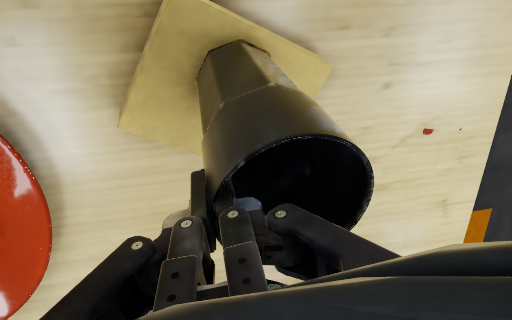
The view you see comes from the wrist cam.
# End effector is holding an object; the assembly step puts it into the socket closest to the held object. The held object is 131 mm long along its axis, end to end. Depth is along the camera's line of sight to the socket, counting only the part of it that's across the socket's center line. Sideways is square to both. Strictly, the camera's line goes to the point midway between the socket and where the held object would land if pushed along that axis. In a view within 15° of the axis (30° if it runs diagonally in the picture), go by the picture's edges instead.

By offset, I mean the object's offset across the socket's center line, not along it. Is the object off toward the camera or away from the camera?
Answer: toward the camera
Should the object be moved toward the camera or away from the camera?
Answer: away from the camera
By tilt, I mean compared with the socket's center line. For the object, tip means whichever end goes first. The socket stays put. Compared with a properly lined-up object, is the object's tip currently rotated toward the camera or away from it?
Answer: The tip is rotated 8° toward the camera.
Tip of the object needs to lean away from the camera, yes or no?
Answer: Yes
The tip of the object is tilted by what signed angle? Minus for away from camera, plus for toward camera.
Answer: +8°
